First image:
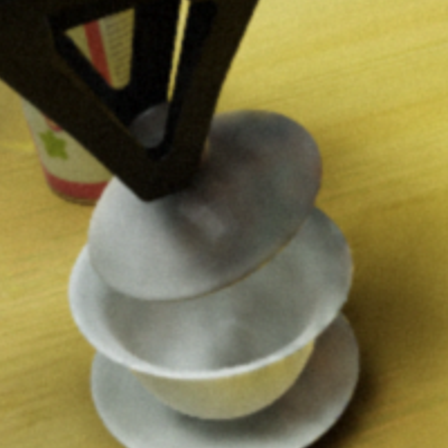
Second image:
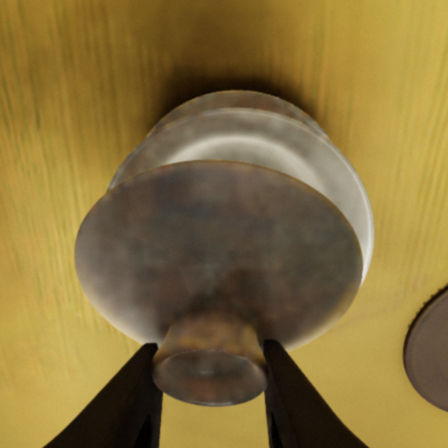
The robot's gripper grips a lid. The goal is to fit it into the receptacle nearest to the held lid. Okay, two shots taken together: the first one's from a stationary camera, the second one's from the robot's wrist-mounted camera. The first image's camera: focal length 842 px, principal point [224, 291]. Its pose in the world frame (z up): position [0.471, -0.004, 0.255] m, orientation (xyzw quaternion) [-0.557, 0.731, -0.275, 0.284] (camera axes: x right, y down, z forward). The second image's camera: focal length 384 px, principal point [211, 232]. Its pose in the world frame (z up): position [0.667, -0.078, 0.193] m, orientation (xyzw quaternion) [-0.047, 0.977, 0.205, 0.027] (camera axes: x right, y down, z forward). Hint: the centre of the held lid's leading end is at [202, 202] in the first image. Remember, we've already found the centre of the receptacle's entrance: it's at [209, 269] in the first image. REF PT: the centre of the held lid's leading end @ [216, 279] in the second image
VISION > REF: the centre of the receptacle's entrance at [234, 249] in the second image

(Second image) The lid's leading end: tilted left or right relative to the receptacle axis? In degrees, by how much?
left, 1 deg

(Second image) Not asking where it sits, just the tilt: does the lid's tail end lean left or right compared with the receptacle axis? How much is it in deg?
right, 1 deg

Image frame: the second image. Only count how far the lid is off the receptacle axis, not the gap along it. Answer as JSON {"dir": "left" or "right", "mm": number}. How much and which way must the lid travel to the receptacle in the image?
{"dir": "right", "mm": 4.5}

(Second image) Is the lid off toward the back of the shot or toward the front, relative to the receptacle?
Toward the front

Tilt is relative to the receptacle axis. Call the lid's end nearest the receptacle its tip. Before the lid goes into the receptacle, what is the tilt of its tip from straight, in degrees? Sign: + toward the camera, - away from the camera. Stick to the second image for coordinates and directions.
+17°

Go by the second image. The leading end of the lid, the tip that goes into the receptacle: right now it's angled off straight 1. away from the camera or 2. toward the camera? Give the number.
2

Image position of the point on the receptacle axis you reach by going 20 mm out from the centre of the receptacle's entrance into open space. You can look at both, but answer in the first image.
[201, 218]

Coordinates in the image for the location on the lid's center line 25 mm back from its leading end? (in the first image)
[165, 140]

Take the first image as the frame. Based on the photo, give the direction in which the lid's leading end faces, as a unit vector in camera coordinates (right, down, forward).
[0.38, 0.60, 0.70]

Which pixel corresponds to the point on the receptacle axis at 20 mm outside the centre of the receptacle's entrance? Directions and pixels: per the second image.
[232, 281]

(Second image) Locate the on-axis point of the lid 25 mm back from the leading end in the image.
[210, 364]

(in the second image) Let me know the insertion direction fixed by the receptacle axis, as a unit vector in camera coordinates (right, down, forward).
[0.07, -0.40, 0.91]

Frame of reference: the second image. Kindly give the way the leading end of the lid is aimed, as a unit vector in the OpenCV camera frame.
[0.06, -0.66, 0.75]

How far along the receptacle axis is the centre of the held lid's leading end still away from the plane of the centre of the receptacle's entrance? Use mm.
22.3 mm

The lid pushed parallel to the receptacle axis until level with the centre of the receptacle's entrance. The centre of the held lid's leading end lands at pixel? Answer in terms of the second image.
[220, 244]

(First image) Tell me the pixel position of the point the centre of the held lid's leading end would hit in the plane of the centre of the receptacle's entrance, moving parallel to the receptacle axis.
[211, 258]
